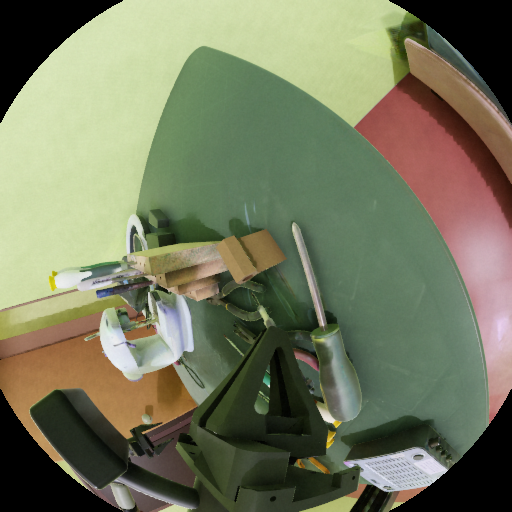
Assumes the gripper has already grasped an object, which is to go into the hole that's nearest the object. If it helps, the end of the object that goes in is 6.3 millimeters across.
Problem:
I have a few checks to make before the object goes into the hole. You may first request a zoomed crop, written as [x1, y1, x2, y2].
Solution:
[210, 260, 310, 360]
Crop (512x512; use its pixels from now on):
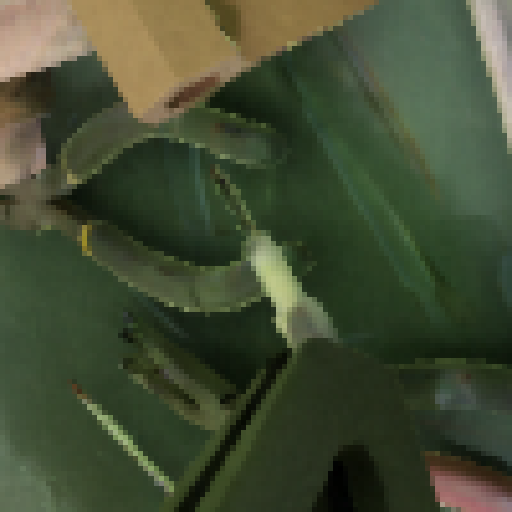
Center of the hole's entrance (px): [193, 92]
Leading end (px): [212, 165]
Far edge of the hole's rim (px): [196, 98]
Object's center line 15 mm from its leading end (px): [265, 258]
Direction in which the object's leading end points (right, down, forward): [-0.49, -0.82, 0.29]
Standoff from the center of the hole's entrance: 9.5 mm
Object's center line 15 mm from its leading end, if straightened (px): [268, 256]
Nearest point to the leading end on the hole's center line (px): [228, 150]
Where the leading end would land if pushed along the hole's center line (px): [178, 108]
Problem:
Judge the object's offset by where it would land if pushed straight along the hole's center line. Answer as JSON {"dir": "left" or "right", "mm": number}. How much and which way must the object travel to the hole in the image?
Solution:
{"dir": "right", "mm": 3.0}
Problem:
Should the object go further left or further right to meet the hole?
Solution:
right
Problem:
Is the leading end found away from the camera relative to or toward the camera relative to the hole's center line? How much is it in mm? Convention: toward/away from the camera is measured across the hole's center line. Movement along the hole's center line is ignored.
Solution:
Unclear from this view: somewhere between 0.0 mm and 14.0 mm away. A closer look or another angle would help.
